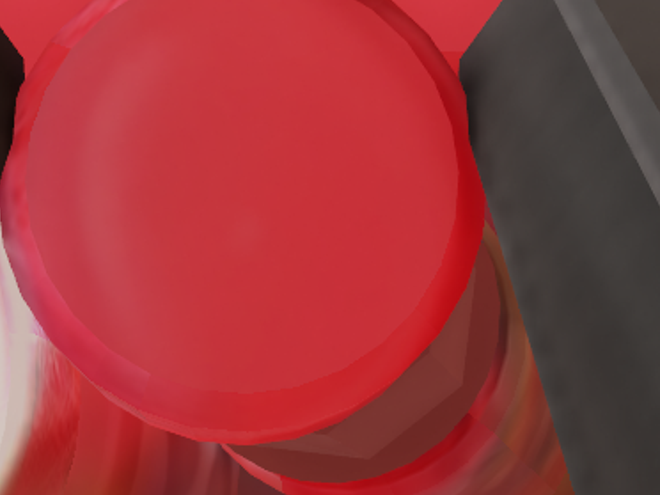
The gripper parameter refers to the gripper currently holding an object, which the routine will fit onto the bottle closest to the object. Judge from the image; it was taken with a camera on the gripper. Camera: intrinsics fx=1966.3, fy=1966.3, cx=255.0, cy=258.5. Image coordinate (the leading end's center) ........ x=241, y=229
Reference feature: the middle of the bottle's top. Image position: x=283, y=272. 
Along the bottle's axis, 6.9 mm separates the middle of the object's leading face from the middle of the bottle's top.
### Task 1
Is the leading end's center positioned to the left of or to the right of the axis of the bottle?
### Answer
Left
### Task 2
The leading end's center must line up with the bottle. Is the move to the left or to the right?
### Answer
Right
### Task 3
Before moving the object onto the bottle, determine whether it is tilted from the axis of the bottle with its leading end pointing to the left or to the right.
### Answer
Left
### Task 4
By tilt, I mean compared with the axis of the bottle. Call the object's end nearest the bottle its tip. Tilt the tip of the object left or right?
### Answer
Right
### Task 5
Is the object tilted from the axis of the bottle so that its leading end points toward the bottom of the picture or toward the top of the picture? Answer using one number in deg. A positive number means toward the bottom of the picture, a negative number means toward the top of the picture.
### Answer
-3
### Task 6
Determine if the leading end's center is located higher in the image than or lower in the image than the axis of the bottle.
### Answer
Higher
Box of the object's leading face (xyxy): [29, 23, 454, 442]
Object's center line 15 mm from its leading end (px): x=242, y=190
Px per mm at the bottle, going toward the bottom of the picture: 13.9
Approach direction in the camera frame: [0.23, 0.19, 0.95]
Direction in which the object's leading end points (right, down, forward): [-0.01, 0.14, 0.99]
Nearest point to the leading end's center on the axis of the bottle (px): x=260, y=253
